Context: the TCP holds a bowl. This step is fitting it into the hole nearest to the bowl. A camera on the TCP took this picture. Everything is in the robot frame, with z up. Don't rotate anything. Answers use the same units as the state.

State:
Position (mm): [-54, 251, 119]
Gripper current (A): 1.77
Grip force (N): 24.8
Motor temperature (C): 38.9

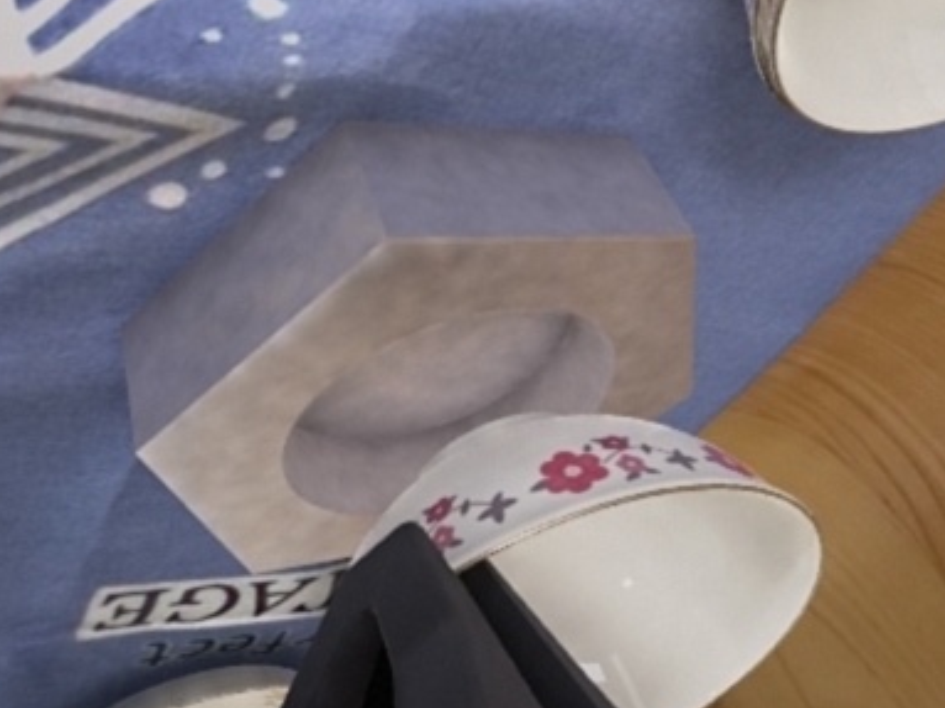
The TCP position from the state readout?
[-54, 251, 119]
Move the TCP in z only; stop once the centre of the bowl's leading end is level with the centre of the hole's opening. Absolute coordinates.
[-54, 251, 86]
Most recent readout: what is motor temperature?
38.9 C
